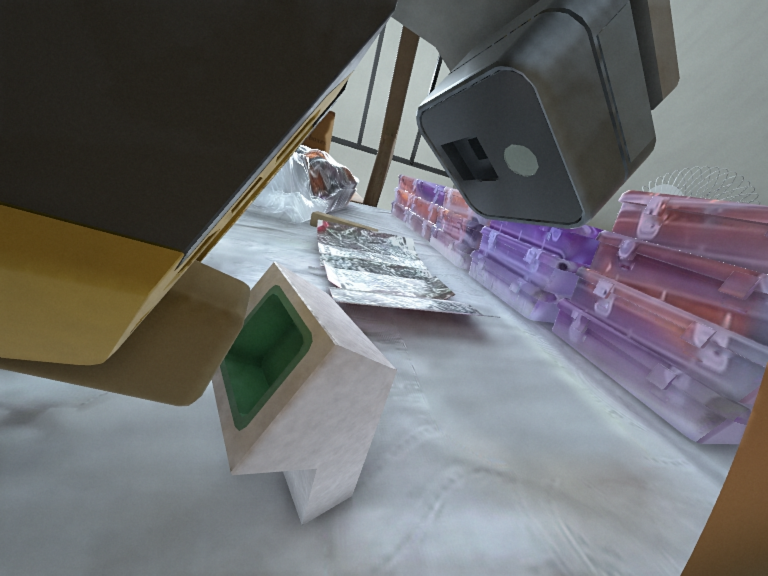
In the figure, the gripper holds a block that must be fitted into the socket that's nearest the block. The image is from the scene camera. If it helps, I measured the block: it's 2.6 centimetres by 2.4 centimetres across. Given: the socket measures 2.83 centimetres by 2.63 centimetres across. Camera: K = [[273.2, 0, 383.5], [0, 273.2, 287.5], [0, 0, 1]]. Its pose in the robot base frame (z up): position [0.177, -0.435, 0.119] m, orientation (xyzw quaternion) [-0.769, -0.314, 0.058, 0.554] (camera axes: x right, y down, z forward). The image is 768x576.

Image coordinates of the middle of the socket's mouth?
(259, 348)
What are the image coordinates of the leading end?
(228, 339)
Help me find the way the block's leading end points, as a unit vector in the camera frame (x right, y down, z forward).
[0.76, 0.44, 0.47]
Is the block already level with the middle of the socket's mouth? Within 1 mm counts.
No
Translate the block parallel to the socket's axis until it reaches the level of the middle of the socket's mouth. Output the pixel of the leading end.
(266, 351)
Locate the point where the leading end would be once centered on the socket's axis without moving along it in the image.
(222, 336)
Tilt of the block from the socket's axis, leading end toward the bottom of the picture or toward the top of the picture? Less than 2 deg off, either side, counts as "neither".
neither
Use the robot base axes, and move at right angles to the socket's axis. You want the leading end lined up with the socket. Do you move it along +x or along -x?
-x
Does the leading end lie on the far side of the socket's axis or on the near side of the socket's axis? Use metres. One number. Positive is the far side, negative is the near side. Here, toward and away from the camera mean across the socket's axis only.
-0.0037
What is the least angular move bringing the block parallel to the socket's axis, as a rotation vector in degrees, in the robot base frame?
[-5, 12, 16]
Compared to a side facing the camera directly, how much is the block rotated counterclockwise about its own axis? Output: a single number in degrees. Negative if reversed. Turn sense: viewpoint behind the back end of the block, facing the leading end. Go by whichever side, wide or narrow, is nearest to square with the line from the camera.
-29
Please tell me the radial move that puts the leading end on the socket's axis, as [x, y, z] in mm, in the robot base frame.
[-3.5, 0.4, -1.2]
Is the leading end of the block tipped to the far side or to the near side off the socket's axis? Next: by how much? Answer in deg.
Near side, 21 deg
